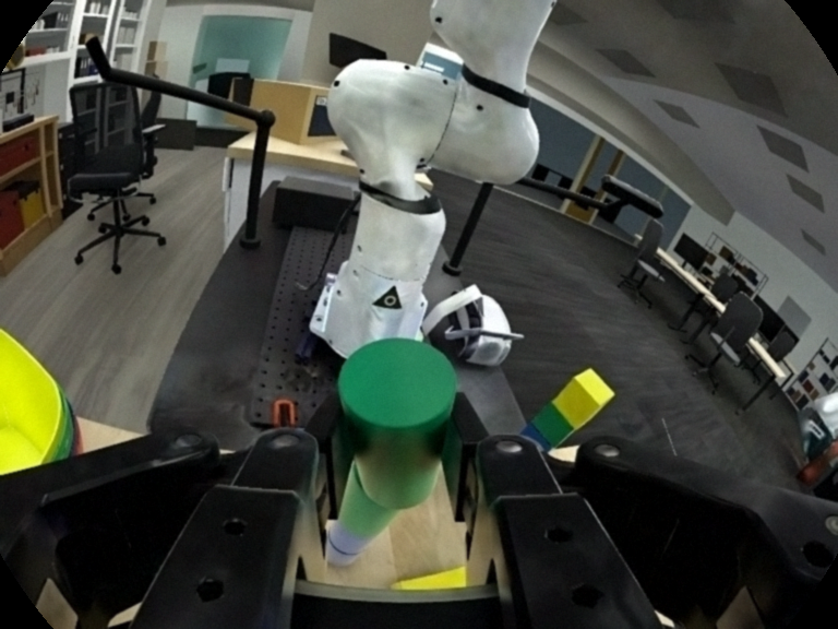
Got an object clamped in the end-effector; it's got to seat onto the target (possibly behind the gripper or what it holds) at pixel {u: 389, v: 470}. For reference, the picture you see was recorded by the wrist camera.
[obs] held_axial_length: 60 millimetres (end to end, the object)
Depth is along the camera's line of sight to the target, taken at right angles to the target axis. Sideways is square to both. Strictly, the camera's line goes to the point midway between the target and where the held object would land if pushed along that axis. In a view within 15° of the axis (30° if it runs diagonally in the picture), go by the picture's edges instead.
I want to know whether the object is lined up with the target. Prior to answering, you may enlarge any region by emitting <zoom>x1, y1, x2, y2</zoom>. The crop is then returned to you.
<zoom>340, 340, 560, 560</zoom>
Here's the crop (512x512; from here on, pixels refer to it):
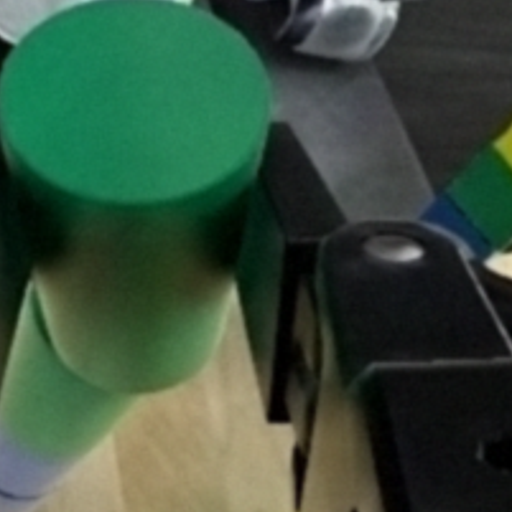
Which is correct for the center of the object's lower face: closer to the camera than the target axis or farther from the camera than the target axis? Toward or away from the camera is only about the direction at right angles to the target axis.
Closer
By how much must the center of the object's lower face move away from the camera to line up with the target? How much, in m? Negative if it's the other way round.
0.0032
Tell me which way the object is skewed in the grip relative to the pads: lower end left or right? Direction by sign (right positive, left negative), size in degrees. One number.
1
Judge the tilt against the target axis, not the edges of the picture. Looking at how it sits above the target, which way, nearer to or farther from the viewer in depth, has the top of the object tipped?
Toward the viewer
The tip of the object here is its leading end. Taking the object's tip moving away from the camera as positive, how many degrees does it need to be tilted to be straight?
-9°
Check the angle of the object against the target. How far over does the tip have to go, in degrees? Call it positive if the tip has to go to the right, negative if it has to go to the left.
-13°
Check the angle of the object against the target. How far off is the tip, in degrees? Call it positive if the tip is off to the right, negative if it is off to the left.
+13°
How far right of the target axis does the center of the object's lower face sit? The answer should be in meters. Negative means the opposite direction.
0.0040
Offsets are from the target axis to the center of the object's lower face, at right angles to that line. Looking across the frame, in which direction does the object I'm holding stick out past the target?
To the right.
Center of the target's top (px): [114, 303]
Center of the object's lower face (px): [135, 314]
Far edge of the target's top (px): [151, 246]
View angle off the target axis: 29°
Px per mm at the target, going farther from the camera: 4.8
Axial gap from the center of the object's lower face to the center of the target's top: 0.0064 m
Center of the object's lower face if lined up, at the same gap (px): [123, 288]
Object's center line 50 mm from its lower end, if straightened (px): [247, 140]
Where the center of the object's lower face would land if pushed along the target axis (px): [125, 328]
